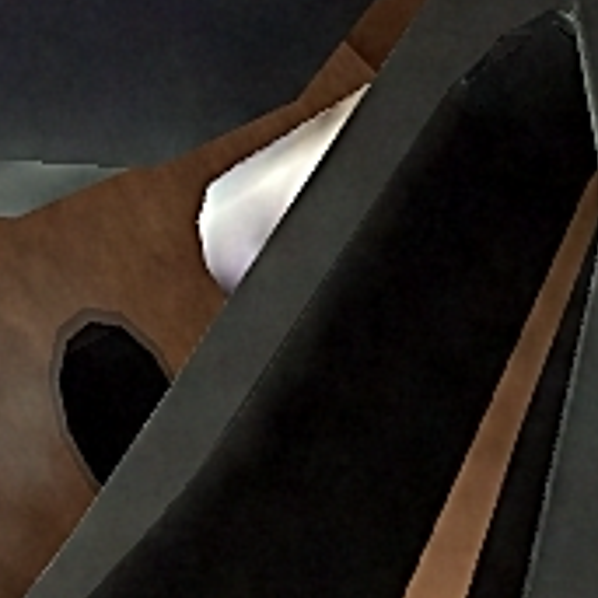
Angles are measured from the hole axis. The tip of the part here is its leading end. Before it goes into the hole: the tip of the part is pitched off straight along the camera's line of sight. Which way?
Away from the lens

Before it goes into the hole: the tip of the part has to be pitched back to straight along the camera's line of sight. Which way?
Toward the lens

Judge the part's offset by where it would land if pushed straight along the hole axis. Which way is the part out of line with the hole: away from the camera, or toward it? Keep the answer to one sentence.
It is out of line away from the camera.

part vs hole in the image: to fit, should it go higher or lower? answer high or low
low
